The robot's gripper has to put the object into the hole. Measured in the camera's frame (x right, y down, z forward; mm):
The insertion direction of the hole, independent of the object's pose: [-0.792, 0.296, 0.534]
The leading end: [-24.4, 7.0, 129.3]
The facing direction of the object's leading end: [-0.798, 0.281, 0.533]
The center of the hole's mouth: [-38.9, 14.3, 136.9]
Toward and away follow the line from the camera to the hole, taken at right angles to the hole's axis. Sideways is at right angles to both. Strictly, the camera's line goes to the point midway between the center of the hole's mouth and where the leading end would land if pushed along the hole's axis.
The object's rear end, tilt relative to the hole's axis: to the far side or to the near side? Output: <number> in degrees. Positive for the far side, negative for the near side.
0.1
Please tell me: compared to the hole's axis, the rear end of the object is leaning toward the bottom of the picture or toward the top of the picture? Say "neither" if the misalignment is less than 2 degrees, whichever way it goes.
neither
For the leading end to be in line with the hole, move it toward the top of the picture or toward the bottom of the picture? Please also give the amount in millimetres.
down, 1.7 mm
